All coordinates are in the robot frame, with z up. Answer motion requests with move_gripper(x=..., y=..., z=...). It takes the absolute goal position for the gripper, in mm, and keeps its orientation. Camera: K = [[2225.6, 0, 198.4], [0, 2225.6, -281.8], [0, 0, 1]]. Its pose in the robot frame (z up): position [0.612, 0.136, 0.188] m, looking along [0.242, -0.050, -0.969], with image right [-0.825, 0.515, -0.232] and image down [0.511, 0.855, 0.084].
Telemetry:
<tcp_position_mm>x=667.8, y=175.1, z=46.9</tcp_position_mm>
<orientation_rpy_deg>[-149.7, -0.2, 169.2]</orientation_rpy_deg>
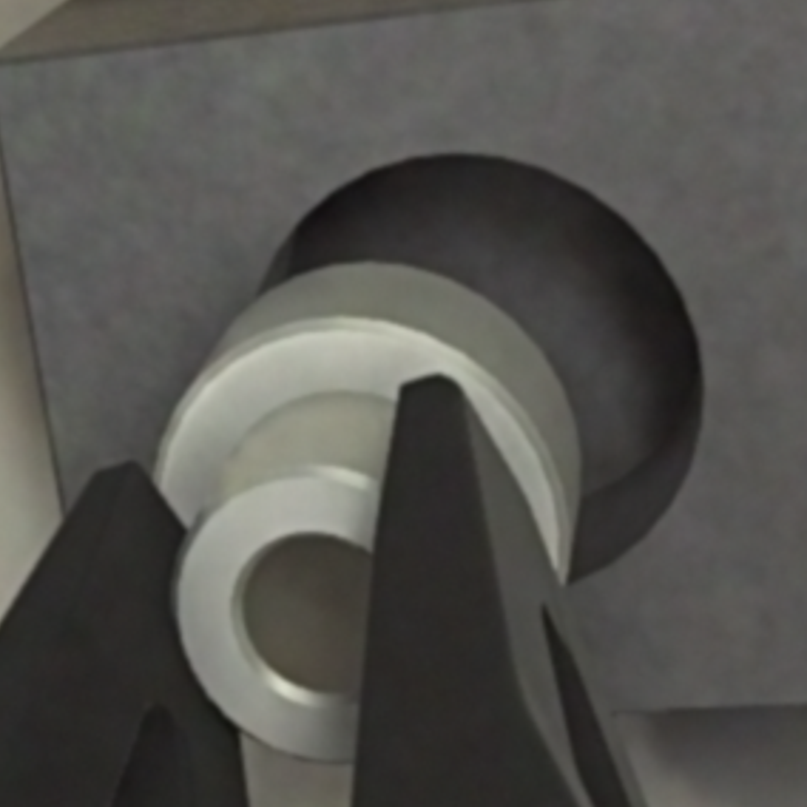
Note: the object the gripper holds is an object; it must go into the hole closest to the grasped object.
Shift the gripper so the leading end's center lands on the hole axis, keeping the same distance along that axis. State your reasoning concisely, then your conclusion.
Now at x=667.8, y=175.1, z=46.9
Move by x=-8.4, y=-1.6, z=0.0
x: 667.8 - 8.4 = 659.4
y: 175.1 - 1.6 = 173.5
z: 46.9 + 0.0 = 46.9
=> move_gripper(x=659.4, y=173.5, z=46.9)
